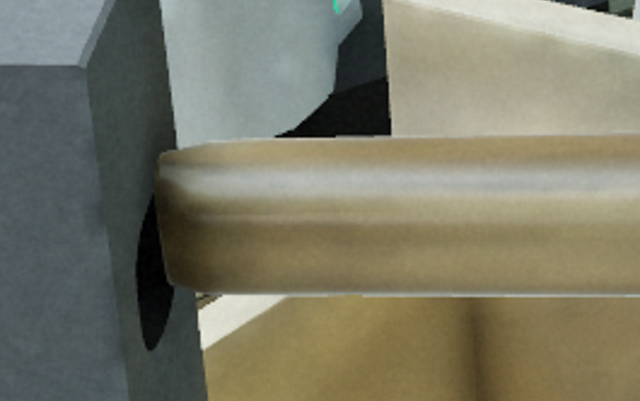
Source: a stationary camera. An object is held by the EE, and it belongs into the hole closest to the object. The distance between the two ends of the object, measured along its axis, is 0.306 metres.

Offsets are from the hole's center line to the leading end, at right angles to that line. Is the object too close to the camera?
No.
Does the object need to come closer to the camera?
Yes.
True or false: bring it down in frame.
True
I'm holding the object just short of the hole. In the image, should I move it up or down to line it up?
down
